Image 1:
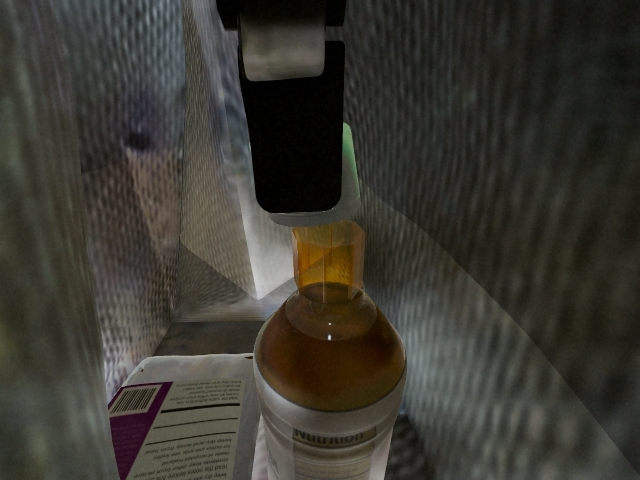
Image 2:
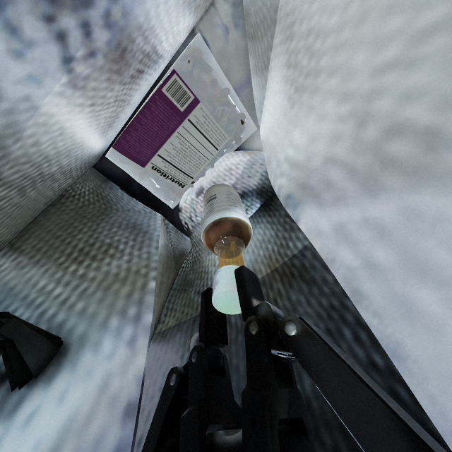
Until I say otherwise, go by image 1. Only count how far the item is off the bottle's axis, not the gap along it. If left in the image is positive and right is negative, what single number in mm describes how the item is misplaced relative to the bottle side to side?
+5 mm
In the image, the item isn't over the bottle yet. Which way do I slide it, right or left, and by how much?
Right, 5 mm
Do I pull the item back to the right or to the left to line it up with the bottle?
right
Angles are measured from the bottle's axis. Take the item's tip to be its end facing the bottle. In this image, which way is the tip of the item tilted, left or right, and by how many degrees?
Right, 7 degrees
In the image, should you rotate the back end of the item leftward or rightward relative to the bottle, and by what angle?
Rightward, 7°
